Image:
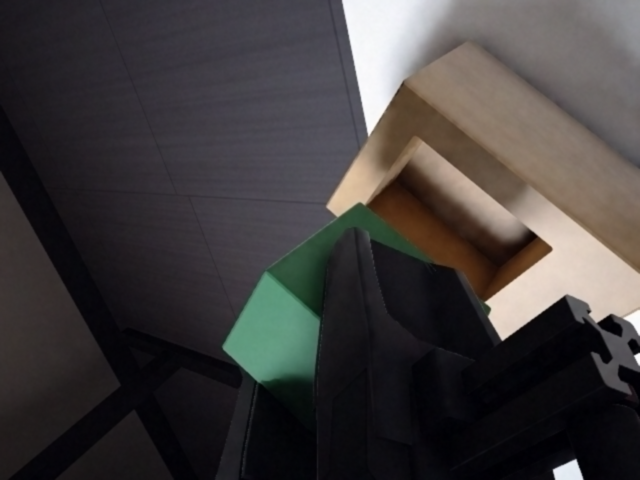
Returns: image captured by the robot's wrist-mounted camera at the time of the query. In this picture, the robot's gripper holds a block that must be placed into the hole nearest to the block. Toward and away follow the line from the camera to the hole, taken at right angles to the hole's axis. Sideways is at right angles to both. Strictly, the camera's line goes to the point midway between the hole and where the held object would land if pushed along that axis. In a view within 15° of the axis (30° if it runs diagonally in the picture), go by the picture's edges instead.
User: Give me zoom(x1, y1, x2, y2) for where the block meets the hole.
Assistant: zoom(240, 10, 620, 390)
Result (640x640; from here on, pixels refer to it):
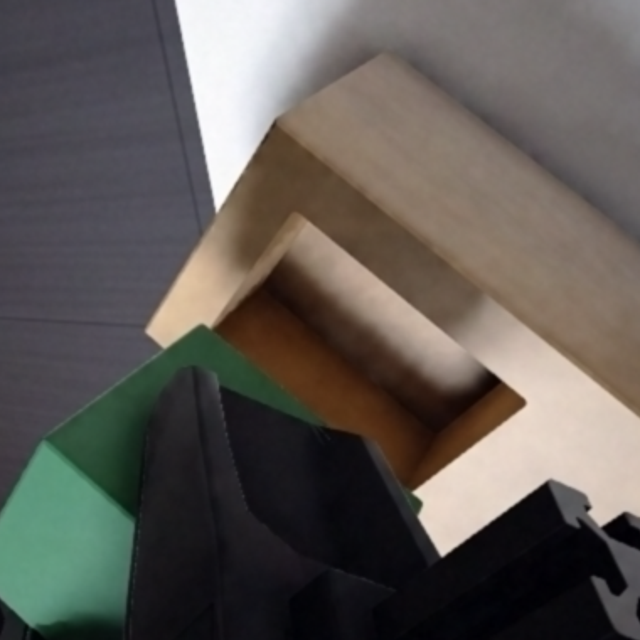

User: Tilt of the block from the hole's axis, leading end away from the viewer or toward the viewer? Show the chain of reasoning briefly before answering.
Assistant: If it were straight, the block would be seen about 46° from end-on
It's seen about 37° from end-on
Its back end leans 46 - 37 = 9° toward the viewer, so its leading end points away from the viewer
=> away

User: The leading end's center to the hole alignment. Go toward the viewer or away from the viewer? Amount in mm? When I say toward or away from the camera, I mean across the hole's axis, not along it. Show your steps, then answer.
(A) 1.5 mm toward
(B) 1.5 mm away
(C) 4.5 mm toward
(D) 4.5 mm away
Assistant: Leading end at (261, 466), hole at (348, 366)
Gap along the axis ≈ 25.2 mm
Pushed straight in, it lands at (330, 381)
Its miss has a component of 22.5 px away from the viewer
Scale that way ≈ 4.96 px/mm
Offset = 22.5 / 4.96 = 4.5 mm
=> C

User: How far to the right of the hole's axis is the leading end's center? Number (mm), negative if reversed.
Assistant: -0.7

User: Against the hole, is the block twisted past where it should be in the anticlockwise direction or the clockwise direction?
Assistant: anticlockwise

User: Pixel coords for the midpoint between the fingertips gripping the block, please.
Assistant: (189, 514)

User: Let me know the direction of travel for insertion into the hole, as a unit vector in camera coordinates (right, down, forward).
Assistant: [0.56, -0.49, 0.67]
